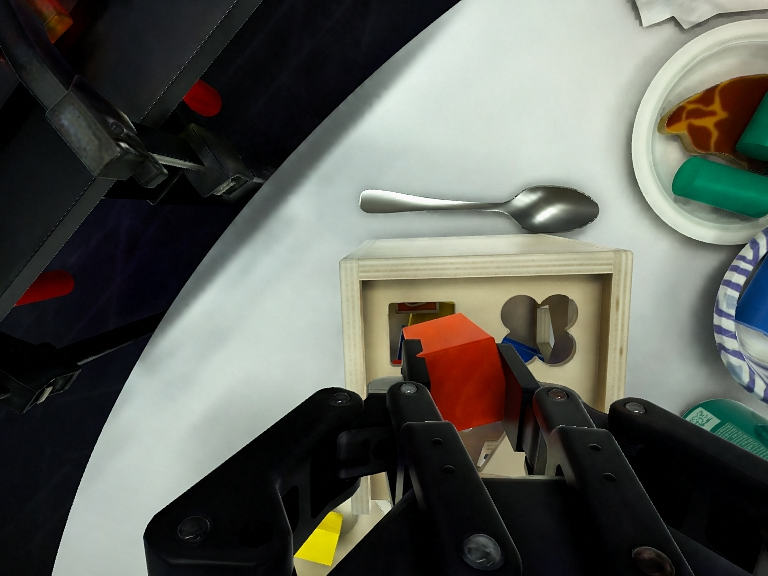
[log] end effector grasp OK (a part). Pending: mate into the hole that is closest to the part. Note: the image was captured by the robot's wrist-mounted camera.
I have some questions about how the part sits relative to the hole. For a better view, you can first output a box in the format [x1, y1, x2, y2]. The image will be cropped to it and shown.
[330, 280, 510, 460]
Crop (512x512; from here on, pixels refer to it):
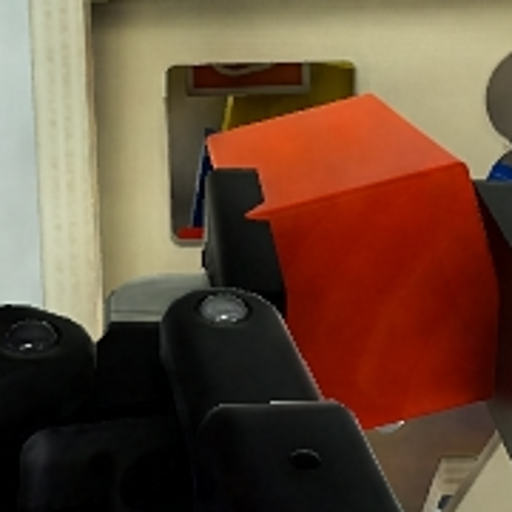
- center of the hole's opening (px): [262, 155]
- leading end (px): [311, 196]
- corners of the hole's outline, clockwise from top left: [164, 64], [356, 60], [357, 244], [170, 247]
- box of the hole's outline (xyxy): [164, 60, 357, 247]
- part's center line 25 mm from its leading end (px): [333, 233]
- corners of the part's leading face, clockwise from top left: [204, 135], [373, 89], [418, 257], [250, 302]
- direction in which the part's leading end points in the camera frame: [0.00, -0.08, 1.00]
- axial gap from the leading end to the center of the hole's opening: 0.0246 m
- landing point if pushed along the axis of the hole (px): [302, 155]
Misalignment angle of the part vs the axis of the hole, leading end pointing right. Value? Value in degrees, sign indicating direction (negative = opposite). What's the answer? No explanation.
-4
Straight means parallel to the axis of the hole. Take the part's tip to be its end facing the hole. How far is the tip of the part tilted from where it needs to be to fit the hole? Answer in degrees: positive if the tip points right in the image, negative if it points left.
-4°
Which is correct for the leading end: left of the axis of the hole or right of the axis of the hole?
right
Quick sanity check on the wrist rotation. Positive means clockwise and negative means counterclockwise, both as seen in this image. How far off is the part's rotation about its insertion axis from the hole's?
-14°
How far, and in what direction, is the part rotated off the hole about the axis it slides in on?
14 degrees counterclockwise
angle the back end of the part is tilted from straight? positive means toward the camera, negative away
+5°
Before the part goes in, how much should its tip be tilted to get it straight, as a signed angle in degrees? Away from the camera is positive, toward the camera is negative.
-5°
